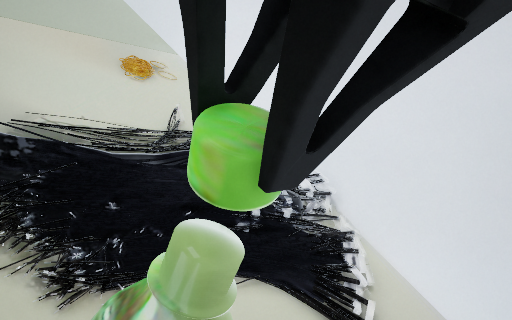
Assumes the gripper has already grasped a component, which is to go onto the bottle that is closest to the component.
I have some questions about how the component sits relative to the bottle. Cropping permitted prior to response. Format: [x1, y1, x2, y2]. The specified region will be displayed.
[80, 30, 340, 290]
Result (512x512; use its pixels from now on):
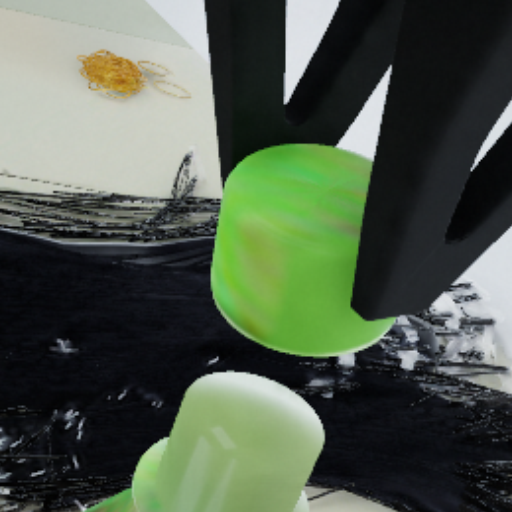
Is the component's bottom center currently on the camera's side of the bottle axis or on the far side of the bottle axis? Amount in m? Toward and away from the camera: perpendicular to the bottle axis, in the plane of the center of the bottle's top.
far side, 0.0038 m
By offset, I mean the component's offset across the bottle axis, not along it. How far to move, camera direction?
3.8 mm toward the camera.
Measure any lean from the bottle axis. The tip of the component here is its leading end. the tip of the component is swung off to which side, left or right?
right
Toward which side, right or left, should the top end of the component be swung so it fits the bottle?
right
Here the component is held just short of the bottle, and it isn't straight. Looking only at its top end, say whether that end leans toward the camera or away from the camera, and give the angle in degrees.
Toward the camera, 12.2°
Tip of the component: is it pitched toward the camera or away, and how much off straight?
Away, 12.2°
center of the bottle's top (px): (255, 416)
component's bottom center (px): (305, 292)
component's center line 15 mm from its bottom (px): (320, 214)
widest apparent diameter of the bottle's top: 147 px
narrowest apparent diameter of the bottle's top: 87 px
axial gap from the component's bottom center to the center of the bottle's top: 0.0229 m
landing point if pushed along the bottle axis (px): (259, 404)
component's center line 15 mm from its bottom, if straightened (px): (339, 210)
